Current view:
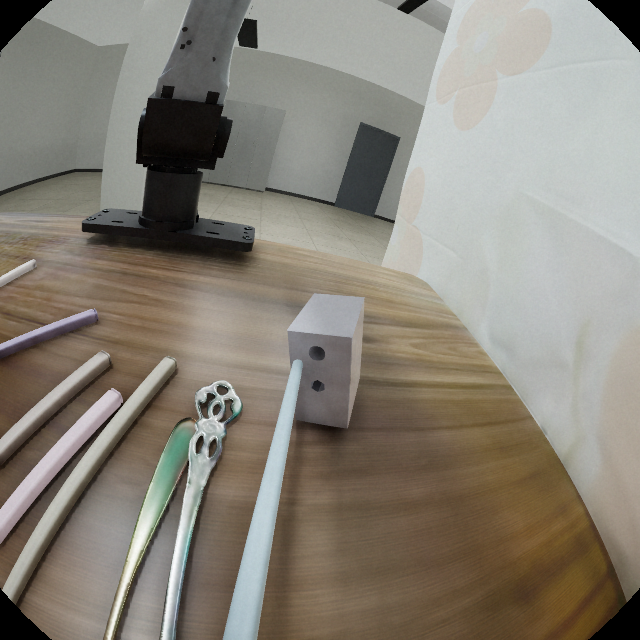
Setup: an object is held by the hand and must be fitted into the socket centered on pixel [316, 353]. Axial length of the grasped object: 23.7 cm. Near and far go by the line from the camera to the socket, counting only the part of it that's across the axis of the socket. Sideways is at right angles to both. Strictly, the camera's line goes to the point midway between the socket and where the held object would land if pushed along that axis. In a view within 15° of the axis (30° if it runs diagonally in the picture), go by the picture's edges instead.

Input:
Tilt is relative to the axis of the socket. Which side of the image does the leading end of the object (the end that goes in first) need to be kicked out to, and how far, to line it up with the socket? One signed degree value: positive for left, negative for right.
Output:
-9°
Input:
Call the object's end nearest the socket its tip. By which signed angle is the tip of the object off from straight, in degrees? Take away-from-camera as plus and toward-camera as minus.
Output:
+6°
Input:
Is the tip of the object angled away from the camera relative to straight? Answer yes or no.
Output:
yes
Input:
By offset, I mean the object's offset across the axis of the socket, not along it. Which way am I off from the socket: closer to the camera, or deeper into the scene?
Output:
Deeper into the scene.
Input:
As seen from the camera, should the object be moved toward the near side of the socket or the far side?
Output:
near
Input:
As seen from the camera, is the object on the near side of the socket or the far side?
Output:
far
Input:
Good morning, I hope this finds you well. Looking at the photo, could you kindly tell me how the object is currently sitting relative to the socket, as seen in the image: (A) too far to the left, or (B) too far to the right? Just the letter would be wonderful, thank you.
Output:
A
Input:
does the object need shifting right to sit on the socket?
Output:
yes
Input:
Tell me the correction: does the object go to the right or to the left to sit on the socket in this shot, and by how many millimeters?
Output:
To the right, 5.1 millimeters
